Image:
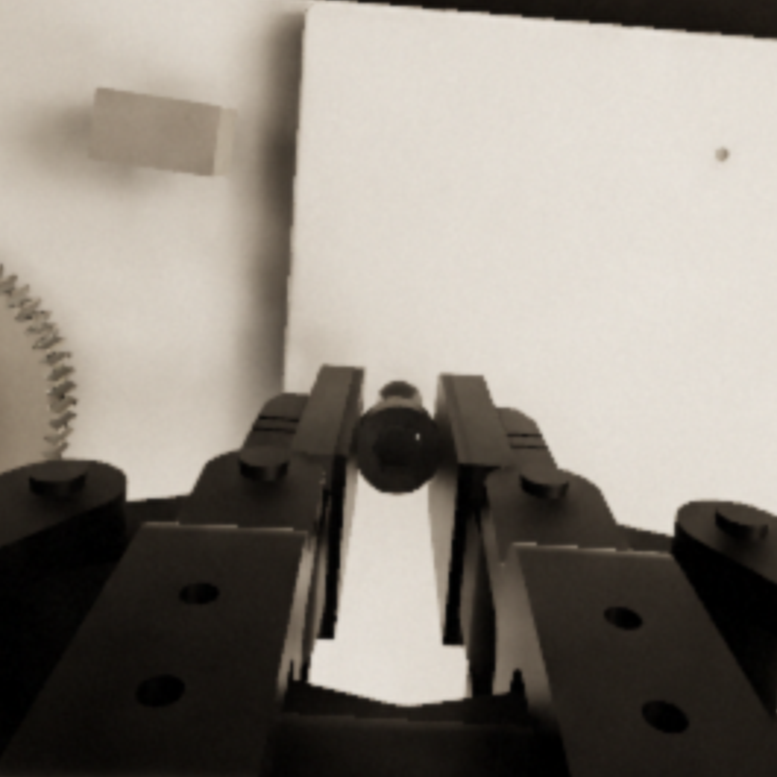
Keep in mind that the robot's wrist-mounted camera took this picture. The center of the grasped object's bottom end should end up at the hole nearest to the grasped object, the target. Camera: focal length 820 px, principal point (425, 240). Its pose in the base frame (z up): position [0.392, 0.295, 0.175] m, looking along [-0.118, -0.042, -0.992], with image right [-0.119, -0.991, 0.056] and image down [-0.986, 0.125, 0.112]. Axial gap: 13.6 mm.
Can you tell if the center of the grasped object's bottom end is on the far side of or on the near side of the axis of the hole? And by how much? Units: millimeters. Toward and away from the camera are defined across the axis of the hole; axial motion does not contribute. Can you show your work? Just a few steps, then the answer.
Leading end at (393, 419), hole at (398, 403)
Gap along the axis ≈ 13.6 mm
Pushed straight in, it lands at (392, 396)
Its miss has a component of 7.7 px to the near side
Scale that way ≈ 4.99 px/mm
Offset = 7.7 / 4.99 = 1.5 mm
Answer: 1.5 mm to the near side
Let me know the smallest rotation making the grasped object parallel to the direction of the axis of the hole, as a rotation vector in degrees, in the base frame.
[-1, -10, 0]
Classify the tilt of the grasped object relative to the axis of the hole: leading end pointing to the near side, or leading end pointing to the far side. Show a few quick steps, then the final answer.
Leading end at (393, 419)
20 mm back along its center line: (396, 439)
If it were straight, that would be at (396, 461)
The difference has a component of 21.4 px to the near side
At about 6.27 px/mm, that's 21.4 / 6.27 = 3.4 mm
Its tail end leans asin(3.4 / 20) = 10° that way, so its leading end points to the far side
Answer: far side
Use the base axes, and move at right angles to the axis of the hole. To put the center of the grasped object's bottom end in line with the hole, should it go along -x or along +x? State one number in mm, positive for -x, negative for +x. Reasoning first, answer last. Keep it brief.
Move right ≈ 1.1 mm, along [-0.06, -1.00, 0.00]
Move to the far side ≈ 1.5 mm, along [-1.00, 0.06, 0.00]
x: 1.1 × -0.06 + 1.5 × -1.0 = -1.6 mm
Answer: +1.6
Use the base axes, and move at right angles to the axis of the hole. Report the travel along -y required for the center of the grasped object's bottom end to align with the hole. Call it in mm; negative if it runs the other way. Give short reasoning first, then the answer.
Move right ≈ 1.1 mm, along [-0.06, -1.00, 0.00]
Move to the far side ≈ 1.5 mm, along [-1.00, 0.06, 0.00]
y: 1.1 × -1.0 + 1.5 × 0.06 = -1.0 mm
Answer: +1.0
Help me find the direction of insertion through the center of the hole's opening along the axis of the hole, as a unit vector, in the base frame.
[0.00, 0.00, -1.00]
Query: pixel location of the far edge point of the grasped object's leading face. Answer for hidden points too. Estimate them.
(395, 442)
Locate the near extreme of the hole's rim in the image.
(397, 381)
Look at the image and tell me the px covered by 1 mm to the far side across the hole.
5.0
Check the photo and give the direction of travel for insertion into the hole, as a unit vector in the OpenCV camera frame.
[-0.06, -0.11, 0.99]
